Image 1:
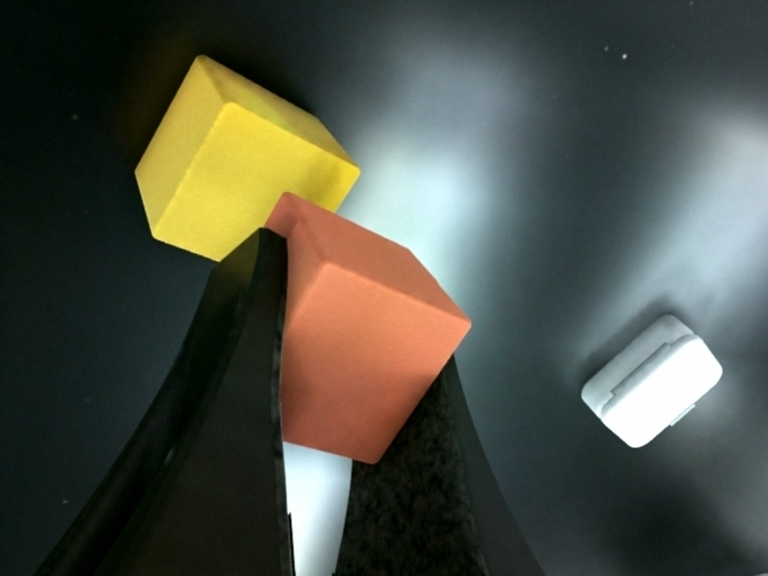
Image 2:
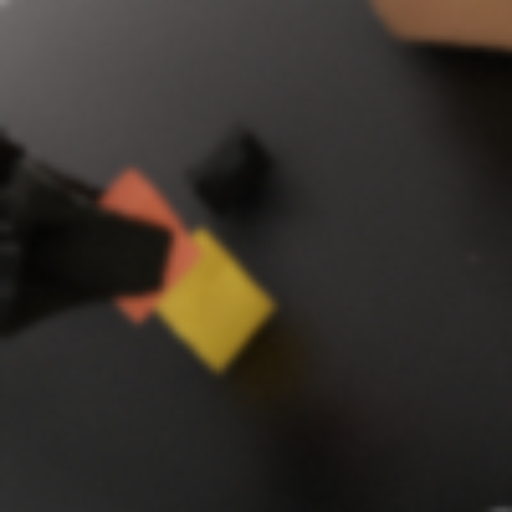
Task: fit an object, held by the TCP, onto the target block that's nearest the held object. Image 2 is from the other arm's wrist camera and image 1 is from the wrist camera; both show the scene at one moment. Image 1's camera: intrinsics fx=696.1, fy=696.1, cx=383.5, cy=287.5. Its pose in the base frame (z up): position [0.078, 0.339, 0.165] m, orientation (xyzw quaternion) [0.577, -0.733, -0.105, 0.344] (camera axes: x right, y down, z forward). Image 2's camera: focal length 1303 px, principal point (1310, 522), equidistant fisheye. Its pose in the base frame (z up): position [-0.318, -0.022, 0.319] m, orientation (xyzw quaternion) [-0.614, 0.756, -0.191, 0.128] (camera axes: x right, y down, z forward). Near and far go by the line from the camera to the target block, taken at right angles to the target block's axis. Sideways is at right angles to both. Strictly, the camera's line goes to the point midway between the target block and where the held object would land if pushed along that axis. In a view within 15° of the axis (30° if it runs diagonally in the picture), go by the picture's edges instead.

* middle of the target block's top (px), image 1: (260, 202)
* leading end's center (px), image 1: (310, 288)
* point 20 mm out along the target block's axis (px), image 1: (285, 248)
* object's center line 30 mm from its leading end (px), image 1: (354, 367)
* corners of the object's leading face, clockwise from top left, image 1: (283, 188), (411, 249), (332, 372), (202, 330)
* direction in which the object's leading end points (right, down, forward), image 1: [-0.35, -0.47, 0.81]
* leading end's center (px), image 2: (158, 275)
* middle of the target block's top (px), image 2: (186, 276)
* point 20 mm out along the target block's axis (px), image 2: (157, 244)
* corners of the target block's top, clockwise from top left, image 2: (200, 226), (233, 258), (173, 329), (142, 293)
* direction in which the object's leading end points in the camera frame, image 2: [0.01, 0.53, 0.85]
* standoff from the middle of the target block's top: 17.4 mm
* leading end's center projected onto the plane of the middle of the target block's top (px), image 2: (184, 303)
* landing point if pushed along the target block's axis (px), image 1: (287, 247)
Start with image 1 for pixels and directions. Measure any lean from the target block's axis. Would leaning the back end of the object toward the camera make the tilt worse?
Yes
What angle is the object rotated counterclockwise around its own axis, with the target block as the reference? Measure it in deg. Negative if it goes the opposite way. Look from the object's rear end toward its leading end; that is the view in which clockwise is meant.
1
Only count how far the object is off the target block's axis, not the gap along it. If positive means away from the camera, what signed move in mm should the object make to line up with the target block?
-14.1 mm
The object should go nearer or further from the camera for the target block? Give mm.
Nearer, 14.1 mm.
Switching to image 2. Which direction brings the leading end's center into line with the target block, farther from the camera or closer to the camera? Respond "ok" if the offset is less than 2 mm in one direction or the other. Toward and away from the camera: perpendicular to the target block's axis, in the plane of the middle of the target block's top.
farther
